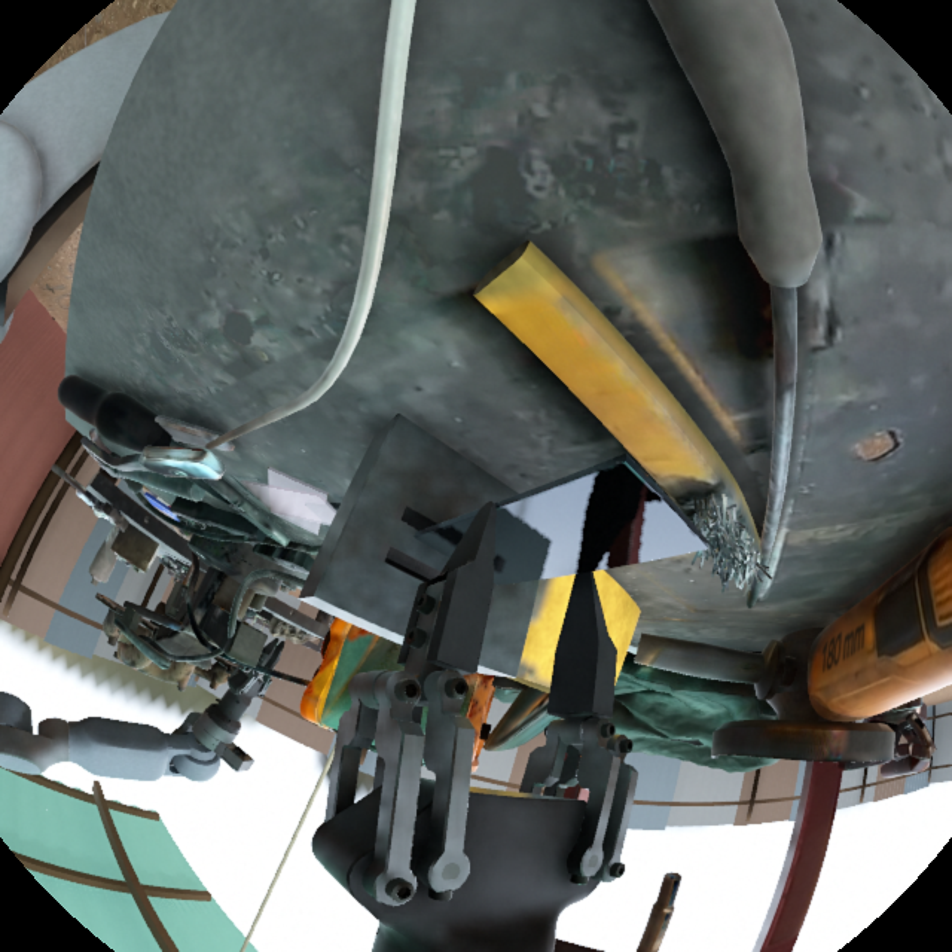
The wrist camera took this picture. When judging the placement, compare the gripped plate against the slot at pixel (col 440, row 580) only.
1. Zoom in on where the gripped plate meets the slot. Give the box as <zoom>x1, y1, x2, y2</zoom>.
<zoom>380, 360, 880, 860</zoom>
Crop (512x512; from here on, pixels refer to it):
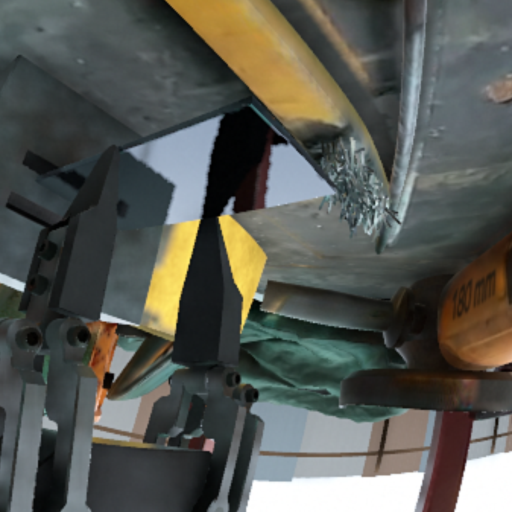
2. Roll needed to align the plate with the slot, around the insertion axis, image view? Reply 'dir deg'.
ccw 2
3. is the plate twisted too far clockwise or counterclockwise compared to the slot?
clockwise
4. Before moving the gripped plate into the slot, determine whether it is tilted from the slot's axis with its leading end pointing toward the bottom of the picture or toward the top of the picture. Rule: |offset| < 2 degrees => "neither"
neither
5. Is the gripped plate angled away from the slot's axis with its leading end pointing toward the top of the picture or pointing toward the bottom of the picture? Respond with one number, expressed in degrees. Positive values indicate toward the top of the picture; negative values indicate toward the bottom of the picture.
1
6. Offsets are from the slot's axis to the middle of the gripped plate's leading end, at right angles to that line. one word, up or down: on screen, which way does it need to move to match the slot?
down
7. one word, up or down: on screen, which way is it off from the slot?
up
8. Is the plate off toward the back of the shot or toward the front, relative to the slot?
Toward the back
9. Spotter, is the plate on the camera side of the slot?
No
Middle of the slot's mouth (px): (62, 226)
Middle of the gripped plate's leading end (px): (81, 205)
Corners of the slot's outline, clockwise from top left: (11, 190), (111, 241), (107, 256), (5, 206)
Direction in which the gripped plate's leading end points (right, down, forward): [-0.59, 0.28, 0.75]
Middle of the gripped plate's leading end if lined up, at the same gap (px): (62, 225)
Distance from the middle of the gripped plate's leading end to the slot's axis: 14.0 mm
